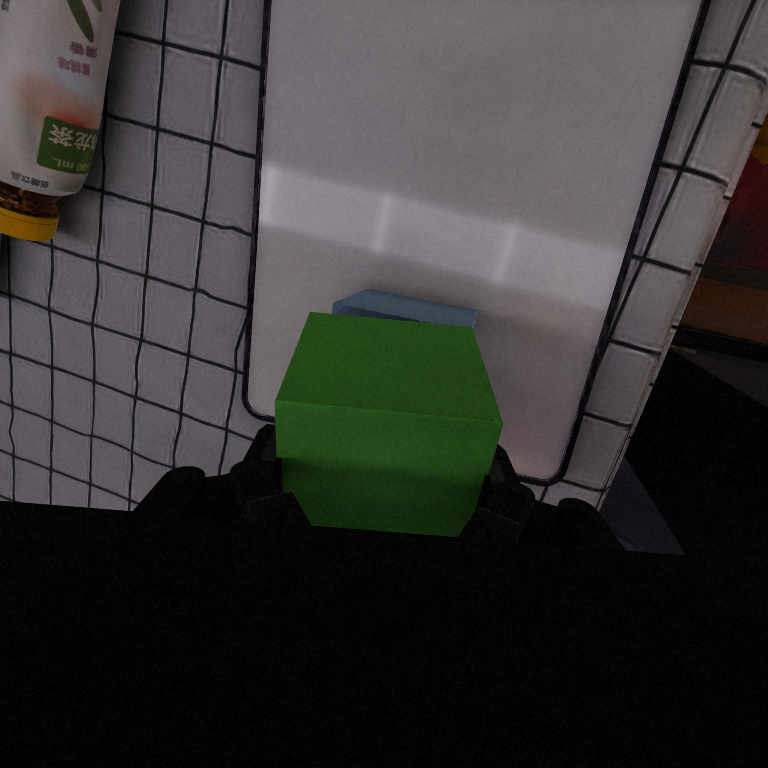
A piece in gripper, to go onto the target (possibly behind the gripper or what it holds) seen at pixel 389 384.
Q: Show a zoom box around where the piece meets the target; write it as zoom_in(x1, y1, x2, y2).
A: zoom_in(240, 250, 540, 550)
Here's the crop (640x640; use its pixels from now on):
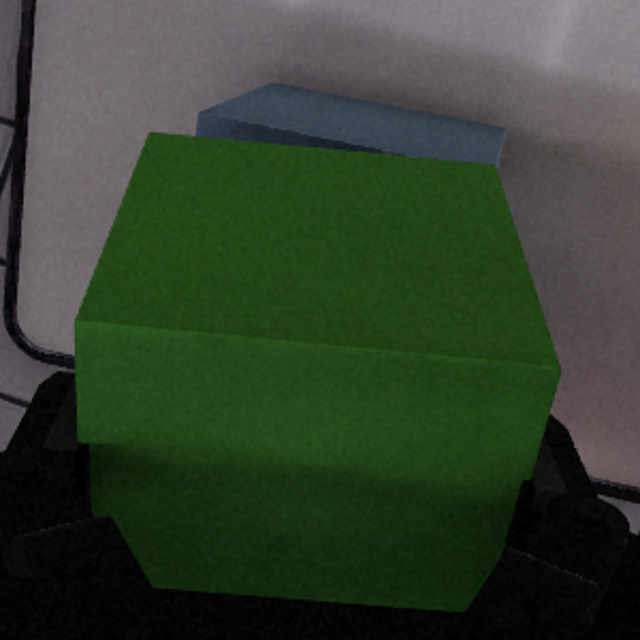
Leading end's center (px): (307, 291)
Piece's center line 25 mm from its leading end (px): (305, 356)
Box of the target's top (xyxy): [160, 109, 500, 454]
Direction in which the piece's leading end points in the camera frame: [0.02, -0.52, 0.85]
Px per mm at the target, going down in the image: 4.0
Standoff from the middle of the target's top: 15 mm
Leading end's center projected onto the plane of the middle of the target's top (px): (320, 272)
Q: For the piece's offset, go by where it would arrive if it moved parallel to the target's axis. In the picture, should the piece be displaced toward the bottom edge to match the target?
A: Yes
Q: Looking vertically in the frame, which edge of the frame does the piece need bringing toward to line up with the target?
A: The bottom edge
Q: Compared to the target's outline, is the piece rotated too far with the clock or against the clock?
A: against
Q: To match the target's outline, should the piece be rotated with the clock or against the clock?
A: with
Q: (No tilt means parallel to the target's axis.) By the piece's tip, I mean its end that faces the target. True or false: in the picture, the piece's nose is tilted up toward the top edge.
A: True
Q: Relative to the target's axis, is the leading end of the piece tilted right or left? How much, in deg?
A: Left, 10 degrees
